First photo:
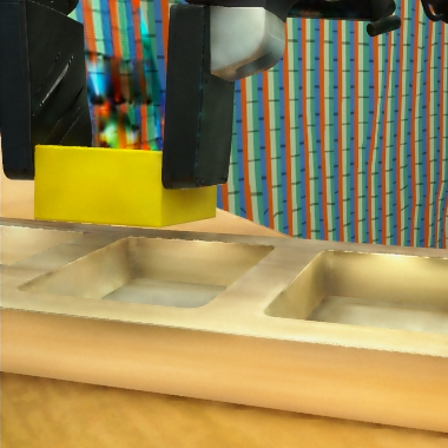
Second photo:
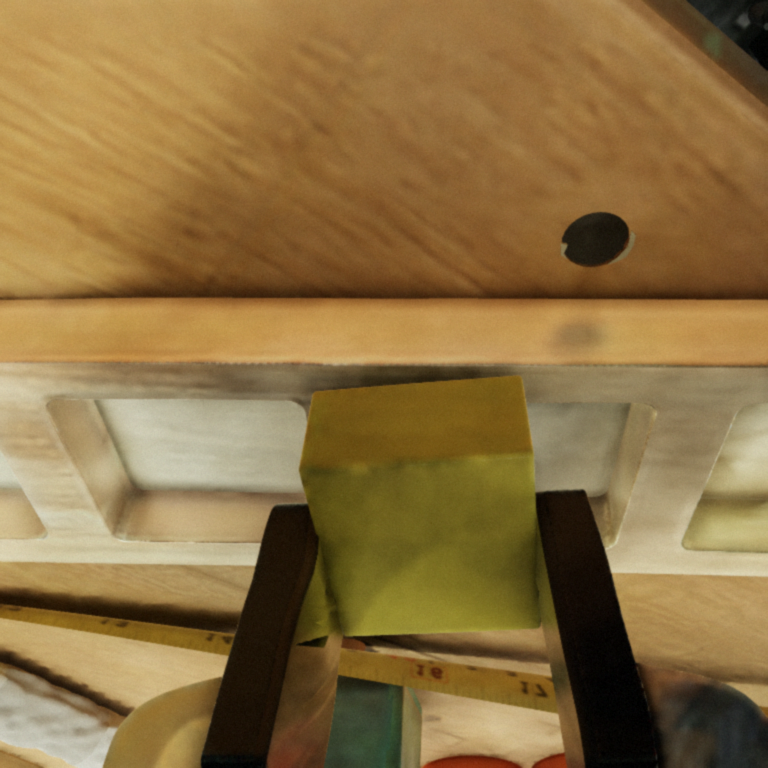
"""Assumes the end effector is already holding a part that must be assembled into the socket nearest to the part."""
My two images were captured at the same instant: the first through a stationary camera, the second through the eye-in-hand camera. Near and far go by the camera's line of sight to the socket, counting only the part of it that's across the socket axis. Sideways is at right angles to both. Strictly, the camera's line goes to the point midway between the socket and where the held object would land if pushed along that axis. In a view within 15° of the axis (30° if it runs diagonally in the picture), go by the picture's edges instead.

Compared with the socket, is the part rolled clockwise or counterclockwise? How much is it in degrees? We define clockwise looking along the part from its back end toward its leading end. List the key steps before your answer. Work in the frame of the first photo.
Across its leading end, its midline runs from [76, 215] to [192, 222]
Matched to the socket, that would run from [80, 214] to [189, 223]
So it's rolled about 6° counterclockwise
Final answer: Counterclockwise, 6°
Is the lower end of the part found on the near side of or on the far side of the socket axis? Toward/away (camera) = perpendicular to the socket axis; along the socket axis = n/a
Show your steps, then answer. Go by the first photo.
The first photo: leading end at [134, 218], socket at [158, 266]
The second photo: leading end at [428, 471], socket at [508, 482]
Let g be the gap along the axis, d the offset away from the first photo's camera, and s the offset to the right in the first photo
s ≈ -4.4 mm
In the first photo it looks 11.6 mm out along the axis: 0.95 g + 0.31 d + 0.01 s = 11.6
In the second photo it looks -2.2 mm out along the axis: 0.8 g - 0.54 d - 0.27 s = -2.2
Solving: g = 6.9 mm, d = 16.5 mm
Final answer: Far side
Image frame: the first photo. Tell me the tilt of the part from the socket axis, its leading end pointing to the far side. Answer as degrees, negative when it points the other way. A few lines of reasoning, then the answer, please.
Leading end at [134, 218]
10 mm back along its center line: [135, 176]
If it were straight, that would be at [130, 176]
The difference has a component of 1.1 px to the far side
At about 0.76 px/mm, that's 1.1 / 0.76 = 1.4 mm
Its back end leans asin(1.4 / 10) = 8° that way, so its leading end points to the near side
Final answer: -8
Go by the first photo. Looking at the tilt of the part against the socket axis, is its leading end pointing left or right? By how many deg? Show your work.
Leading end at [134, 218]
10 mm back along its center line: [135, 176]
If it were straight, that would be at [130, 176]
The difference has a component of 4.8 px right
At about 4.66 px/mm, that's 4.8 / 4.66 = 1.0 mm
Its back end leans asin(1.0 / 10) = 6° that way, so its leading end points left
Final answer: Left, 6°
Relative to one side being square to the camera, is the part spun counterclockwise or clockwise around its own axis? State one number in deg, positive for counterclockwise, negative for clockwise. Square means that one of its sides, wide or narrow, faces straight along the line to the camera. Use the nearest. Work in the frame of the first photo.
-27
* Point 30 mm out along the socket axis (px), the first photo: [148, 125]
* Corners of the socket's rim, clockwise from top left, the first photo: [10, 290], [128, 236], [277, 247], [201, 309]
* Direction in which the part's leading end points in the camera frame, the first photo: [-0.06, 1.00, 0.07]
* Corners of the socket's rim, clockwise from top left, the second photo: [379, 400], [657, 401], [614, 550], [390, 546]
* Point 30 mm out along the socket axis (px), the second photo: [521, 663]
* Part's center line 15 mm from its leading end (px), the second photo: [427, 549]
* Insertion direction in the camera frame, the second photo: [0.05, -0.72, 0.70]
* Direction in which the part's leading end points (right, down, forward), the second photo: [0.05, -0.58, 0.81]
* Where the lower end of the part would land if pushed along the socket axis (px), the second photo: [428, 435]
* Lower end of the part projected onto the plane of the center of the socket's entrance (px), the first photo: [136, 246]
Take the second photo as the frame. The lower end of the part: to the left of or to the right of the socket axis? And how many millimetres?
Left, 12.0 mm
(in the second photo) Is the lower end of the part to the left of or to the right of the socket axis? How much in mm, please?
Left, 12.0 mm
